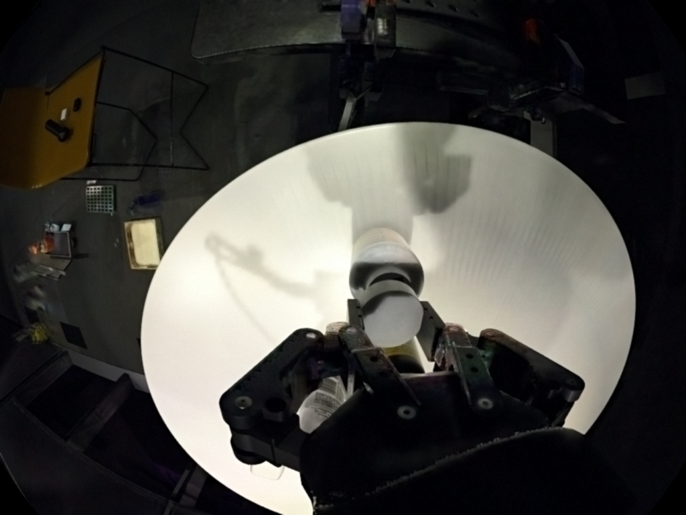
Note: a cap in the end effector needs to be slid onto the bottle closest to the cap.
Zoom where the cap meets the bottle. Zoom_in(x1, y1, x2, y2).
zoom_in(330, 250, 430, 350)
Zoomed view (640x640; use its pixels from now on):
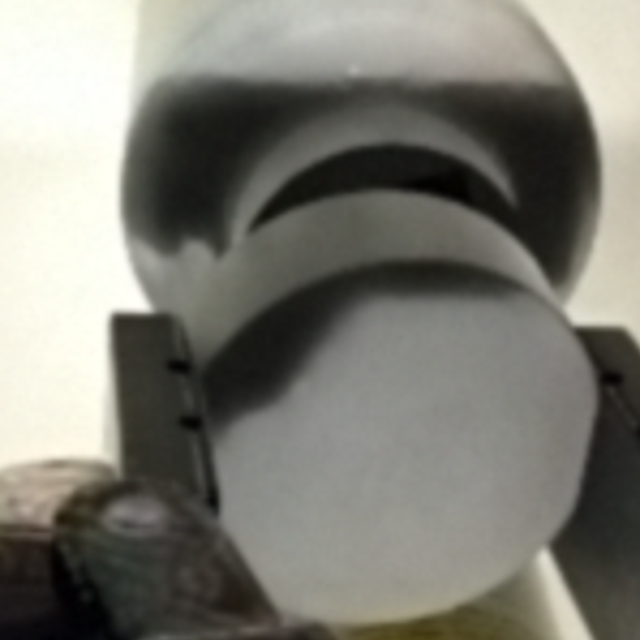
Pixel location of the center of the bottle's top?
(384, 285)
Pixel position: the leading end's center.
(366, 375)
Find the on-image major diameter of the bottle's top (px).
302 px
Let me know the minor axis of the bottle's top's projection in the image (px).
270 px
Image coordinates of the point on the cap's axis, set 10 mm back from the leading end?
(384, 429)
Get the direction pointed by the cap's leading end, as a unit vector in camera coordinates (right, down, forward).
[-0.03, -0.33, 0.94]
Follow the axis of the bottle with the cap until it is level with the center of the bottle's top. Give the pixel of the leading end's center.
(355, 323)
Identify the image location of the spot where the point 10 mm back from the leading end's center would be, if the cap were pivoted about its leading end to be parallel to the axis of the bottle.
(375, 425)
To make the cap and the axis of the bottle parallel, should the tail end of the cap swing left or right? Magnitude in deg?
Left, 4 degrees
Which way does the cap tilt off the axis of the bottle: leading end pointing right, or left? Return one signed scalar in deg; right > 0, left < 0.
-4
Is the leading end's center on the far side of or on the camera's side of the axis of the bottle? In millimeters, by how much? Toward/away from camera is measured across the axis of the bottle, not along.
Far side, 3.4 mm
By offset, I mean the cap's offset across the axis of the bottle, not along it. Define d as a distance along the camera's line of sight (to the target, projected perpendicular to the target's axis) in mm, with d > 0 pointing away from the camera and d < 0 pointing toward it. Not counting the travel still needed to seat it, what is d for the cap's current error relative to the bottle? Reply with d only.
3.4
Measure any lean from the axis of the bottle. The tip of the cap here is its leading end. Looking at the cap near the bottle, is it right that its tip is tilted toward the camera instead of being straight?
Yes
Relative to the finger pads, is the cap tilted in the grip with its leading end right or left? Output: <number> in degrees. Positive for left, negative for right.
1
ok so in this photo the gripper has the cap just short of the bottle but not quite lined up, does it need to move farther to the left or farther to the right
farther to the right
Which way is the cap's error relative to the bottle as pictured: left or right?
Left
